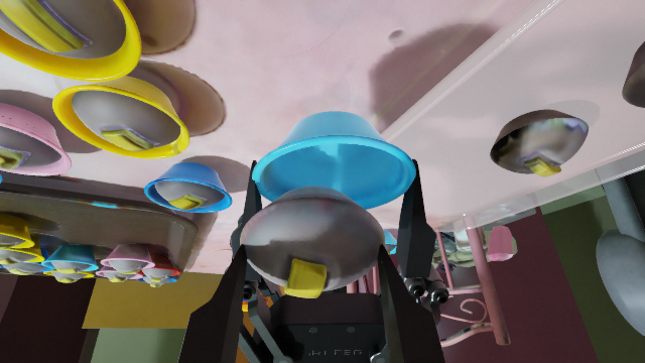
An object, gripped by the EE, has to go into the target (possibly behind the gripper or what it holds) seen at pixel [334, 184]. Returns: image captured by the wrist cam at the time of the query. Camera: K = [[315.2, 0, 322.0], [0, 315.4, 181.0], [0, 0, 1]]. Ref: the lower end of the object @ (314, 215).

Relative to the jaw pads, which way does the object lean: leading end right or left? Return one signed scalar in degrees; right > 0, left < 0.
0

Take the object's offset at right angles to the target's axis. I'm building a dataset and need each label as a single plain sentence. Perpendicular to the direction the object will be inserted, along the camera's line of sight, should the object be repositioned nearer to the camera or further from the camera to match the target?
It should be repositioned nearer to the camera.

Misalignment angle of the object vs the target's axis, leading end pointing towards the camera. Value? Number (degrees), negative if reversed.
-20

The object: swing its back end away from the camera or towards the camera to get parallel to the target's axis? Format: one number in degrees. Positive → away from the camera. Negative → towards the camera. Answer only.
+20

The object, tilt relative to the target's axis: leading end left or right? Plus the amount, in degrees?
0 degrees

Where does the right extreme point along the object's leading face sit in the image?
(358, 214)

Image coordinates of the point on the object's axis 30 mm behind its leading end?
(313, 271)

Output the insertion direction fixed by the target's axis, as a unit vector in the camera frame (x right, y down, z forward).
[-0.02, -0.89, 0.45]

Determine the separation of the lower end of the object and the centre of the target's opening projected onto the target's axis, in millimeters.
12.6 mm

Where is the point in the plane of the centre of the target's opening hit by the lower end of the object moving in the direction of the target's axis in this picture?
(314, 191)

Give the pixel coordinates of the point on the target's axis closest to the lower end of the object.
(335, 209)

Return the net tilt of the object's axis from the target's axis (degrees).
20 degrees
